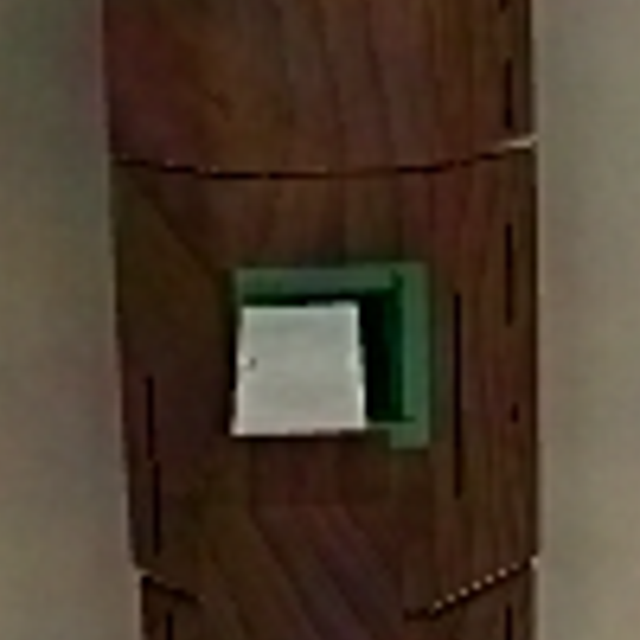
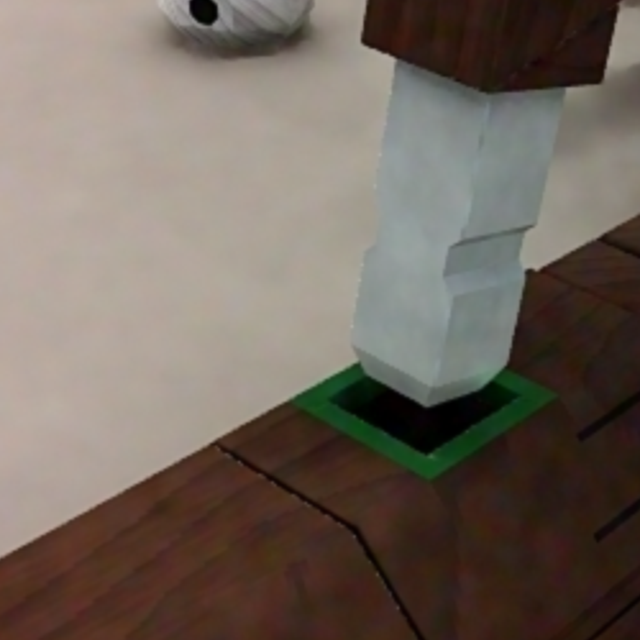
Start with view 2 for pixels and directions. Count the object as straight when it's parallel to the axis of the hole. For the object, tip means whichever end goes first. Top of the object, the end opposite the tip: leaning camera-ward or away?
Away
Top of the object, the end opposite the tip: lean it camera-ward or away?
Camera-ward
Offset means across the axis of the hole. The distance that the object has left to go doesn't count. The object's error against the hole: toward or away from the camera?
Toward
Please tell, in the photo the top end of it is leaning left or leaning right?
right
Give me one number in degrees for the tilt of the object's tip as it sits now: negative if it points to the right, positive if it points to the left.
+10°
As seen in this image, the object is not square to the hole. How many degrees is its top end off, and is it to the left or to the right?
10 degrees, to the right
